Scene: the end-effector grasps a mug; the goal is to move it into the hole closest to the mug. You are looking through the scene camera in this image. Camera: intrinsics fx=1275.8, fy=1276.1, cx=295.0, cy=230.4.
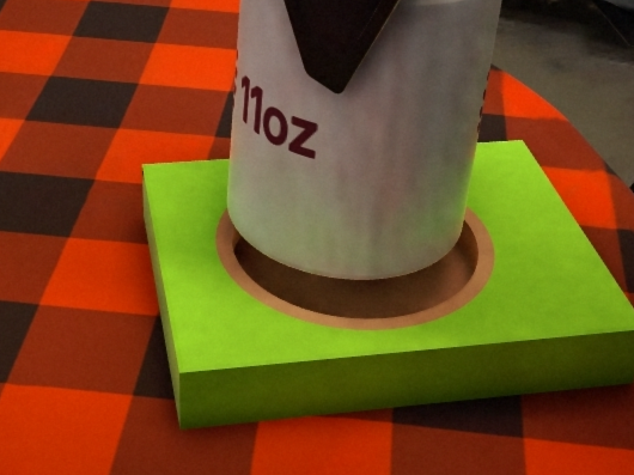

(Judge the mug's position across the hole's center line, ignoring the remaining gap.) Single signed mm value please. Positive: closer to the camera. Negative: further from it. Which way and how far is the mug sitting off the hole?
-11.7

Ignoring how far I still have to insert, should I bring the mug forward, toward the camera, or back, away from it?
I should bring it forward.

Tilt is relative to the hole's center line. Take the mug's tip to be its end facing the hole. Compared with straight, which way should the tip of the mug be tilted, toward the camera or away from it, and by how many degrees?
Away from the camera, 2°

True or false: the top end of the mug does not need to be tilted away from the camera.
True

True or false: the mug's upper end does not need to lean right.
true

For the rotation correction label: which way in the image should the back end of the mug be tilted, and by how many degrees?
Left, 2°

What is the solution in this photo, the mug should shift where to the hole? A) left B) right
B

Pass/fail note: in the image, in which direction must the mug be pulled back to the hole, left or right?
Right

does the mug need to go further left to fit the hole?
no
